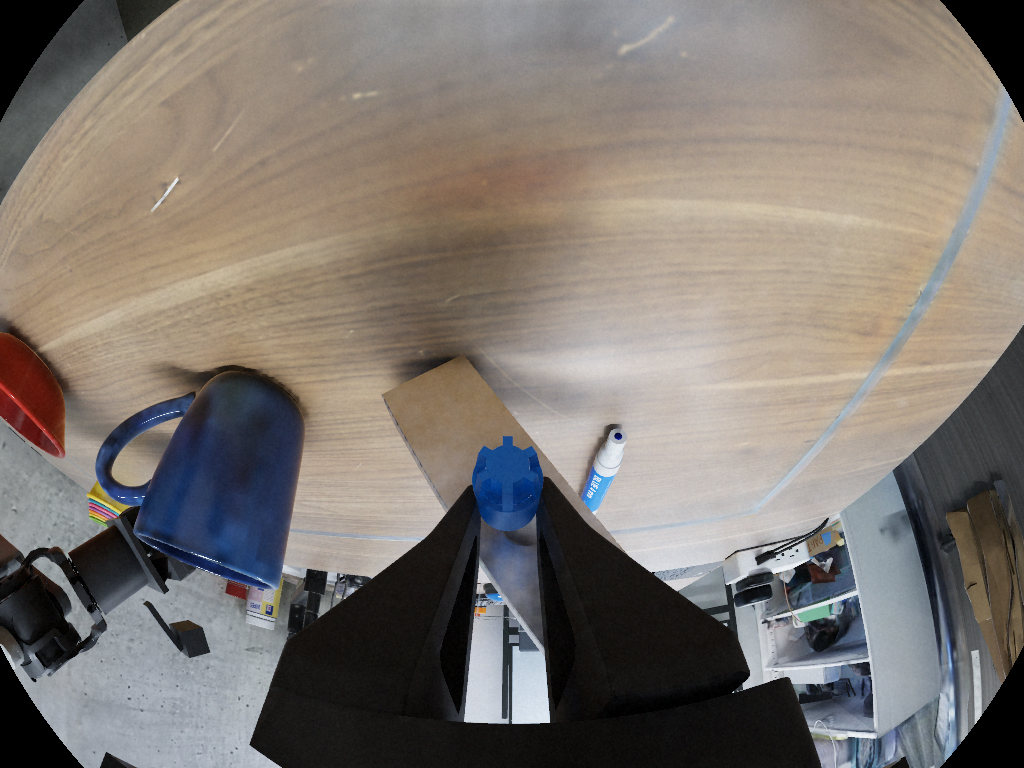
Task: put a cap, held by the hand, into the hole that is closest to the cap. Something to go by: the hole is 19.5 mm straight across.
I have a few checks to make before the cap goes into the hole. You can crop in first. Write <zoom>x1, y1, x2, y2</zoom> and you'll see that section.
<zoom>430, 400, 590, 560</zoom>
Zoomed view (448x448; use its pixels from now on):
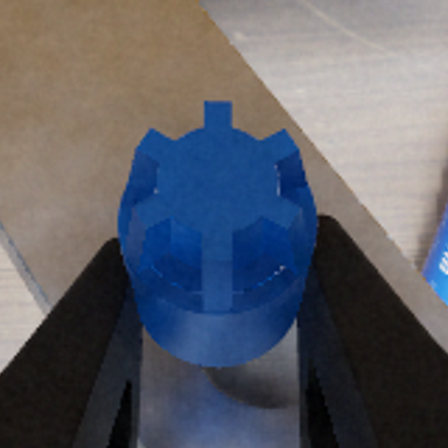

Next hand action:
Tilt the cap's tail end 3 deg farther from the camera, pivoting on its leading end. Move the cap 6 mm right and 2 mm farther from the camera. Then guide it straight in.
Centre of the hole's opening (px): (271, 333)
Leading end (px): (217, 288)
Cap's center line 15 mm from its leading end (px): (217, 237)
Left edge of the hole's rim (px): (191, 331)
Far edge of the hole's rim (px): (272, 261)
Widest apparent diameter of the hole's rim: 159 px
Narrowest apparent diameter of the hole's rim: 146 px
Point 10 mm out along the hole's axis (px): (273, 305)
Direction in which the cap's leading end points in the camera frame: [-0.01, 0.59, 0.81]
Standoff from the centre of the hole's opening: 20 mm
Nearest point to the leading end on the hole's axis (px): (276, 272)
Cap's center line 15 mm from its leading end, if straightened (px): (215, 230)
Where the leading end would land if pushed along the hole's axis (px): (220, 347)
